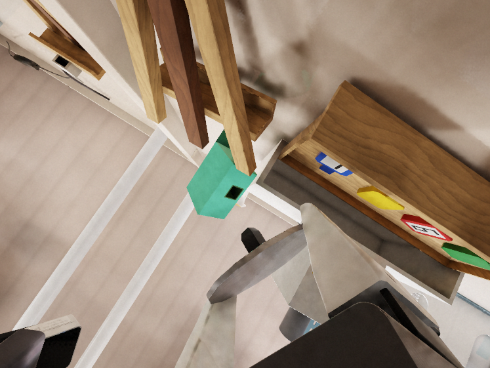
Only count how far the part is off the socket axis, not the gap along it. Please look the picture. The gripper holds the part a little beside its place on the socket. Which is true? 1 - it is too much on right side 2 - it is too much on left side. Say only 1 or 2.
2

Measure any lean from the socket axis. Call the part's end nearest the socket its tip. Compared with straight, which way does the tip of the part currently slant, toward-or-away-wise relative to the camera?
Toward the camera
